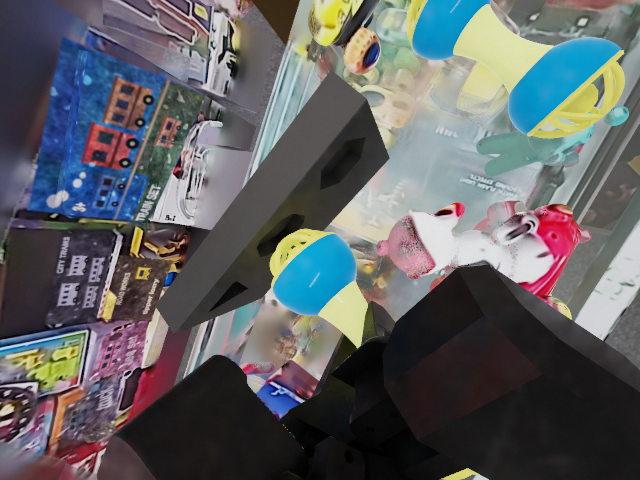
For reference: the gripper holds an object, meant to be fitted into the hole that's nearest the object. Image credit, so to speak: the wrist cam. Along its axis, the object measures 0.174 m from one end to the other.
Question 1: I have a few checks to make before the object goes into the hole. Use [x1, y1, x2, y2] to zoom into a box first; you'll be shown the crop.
[160, 190, 380, 410]
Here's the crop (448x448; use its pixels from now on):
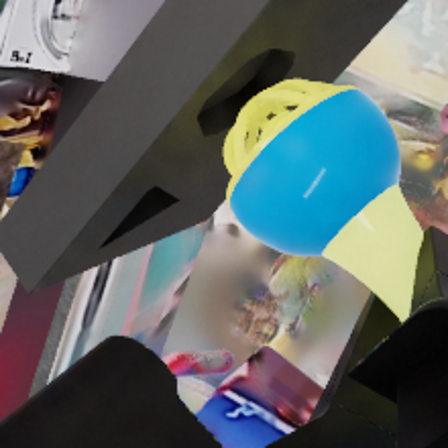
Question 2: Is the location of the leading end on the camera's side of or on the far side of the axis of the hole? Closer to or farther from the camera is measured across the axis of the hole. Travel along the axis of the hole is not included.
Camera's side
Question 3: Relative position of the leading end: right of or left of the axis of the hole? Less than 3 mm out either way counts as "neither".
neither
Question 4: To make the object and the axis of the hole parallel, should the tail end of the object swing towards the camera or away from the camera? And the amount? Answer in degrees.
Away, 5°
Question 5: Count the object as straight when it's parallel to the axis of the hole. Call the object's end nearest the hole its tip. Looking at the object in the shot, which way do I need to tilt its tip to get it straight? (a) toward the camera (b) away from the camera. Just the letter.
a
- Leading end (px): (257, 104)
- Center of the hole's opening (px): (247, 92)
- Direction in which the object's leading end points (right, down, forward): [-0.65, -0.68, 0.33]
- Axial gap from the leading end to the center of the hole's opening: 11.6 mm
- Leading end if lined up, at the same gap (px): (265, 112)
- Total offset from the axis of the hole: 14.8 mm
